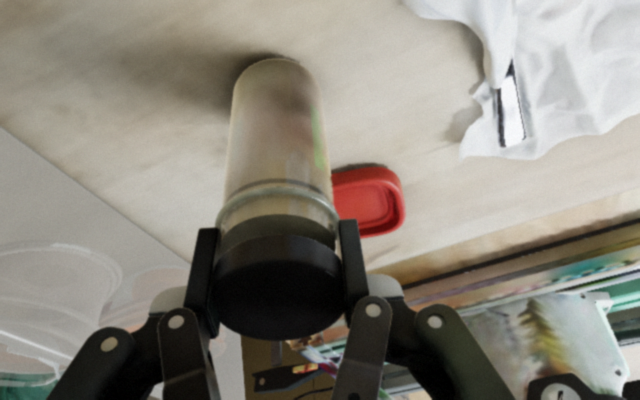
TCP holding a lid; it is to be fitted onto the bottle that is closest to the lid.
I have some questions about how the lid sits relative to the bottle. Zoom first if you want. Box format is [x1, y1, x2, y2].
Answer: [170, 160, 380, 370]
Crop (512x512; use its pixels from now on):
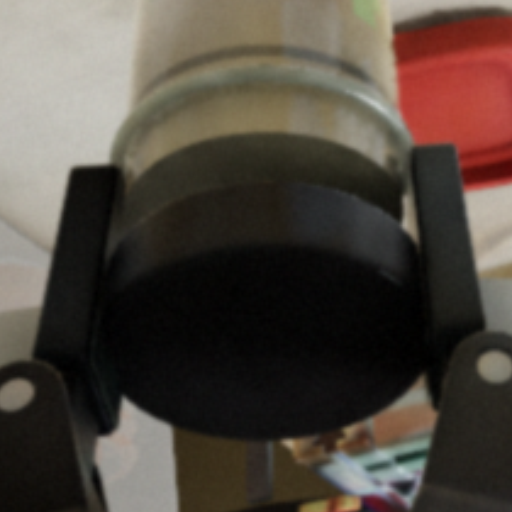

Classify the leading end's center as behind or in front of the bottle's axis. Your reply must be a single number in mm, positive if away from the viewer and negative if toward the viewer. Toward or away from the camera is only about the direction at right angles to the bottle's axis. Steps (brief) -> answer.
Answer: Leading end at [268, 291], bottle at [265, 219]
Gap along the axis ≈ 11.5 mm
Pushed straight on, it lands at [267, 229]
Its miss has a component of 10.1 px away from the viewer
Scale that way ≈ 3.48 px/mm
Offset = 10.1 / 3.48 = 2.9 mm
Answer: +2.9

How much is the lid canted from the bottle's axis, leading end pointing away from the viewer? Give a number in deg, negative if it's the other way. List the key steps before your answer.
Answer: If it were straight, the lid would be seen about 60° from end-on
It's seen about 52° from end-on
Its tail end leans 60 - 52 = 8° toward the viewer, so its leading end points away from the viewer
Answer: +8

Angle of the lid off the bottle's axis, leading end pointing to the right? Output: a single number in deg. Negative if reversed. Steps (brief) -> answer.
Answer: Leading end at [268, 291]
10 mm back along its center line: [268, 345]
If it were straight, that would be at [268, 350]
The difference has a component of 0.8 px to the left
At about 6.74 px/mm, that's 0.8 / 6.74 = 0.1 mm
Its tail end leans asin(0.1 / 10) = 1° that way, so its leading end points to the right
Answer: +1
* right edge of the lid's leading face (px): [427, 289]
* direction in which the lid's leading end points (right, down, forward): [-0.06, -0.66, 0.75]
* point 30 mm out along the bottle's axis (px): [266, 395]
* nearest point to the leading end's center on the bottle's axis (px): [265, 282]
